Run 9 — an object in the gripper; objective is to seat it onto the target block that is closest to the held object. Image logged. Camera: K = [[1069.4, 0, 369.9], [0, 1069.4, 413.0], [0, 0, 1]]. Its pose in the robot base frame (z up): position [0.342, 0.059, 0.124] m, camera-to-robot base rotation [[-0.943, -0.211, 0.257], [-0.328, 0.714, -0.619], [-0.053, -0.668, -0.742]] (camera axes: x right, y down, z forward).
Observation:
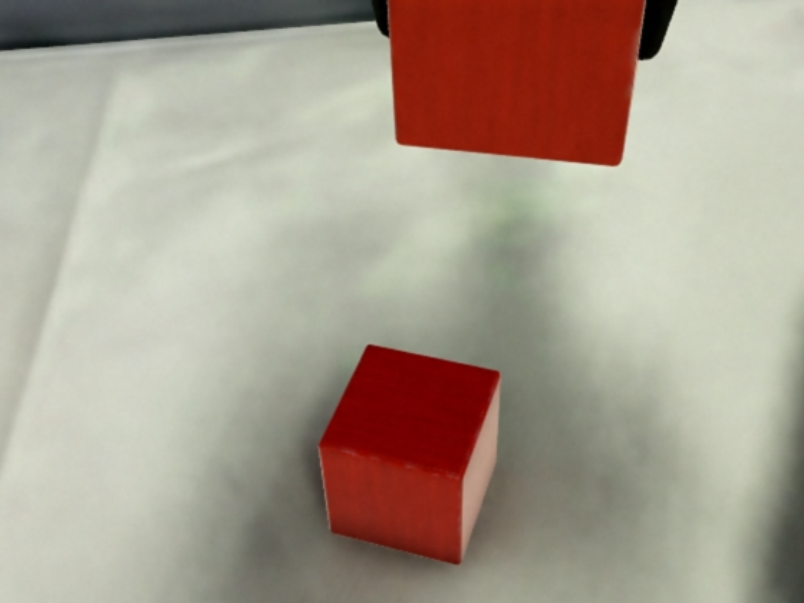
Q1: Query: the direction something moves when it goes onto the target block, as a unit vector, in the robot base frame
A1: [0.00, 0.00, -1.00]
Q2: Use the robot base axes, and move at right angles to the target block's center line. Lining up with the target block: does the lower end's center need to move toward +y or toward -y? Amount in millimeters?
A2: -y, 5.0 mm
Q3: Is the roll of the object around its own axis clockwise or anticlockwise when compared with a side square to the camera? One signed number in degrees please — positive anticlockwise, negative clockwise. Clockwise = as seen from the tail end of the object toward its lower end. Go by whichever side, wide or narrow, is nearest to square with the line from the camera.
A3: -7
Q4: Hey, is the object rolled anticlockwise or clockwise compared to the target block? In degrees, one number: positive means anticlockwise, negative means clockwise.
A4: +5
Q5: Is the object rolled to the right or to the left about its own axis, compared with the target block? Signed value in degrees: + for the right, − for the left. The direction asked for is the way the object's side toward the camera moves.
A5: +5
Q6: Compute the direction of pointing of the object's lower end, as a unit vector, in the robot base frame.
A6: [0.00, -0.05, -1.00]
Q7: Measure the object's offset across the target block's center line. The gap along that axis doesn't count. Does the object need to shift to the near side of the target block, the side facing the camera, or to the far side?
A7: far
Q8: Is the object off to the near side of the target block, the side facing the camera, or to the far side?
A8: near
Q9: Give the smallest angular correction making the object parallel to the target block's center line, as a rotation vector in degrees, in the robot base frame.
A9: [3, 0, 0]
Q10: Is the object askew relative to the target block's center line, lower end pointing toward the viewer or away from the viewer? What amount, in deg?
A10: Away, 3 degrees
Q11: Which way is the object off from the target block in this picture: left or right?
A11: right
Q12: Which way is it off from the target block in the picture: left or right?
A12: Right
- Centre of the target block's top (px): (411, 405)
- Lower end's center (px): (522, 93)
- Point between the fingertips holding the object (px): (520, 38)
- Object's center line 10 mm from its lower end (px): (525, 31)
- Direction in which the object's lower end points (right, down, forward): [0.07, 0.63, 0.77]
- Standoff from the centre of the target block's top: 79.9 mm
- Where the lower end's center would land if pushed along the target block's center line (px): (501, 444)
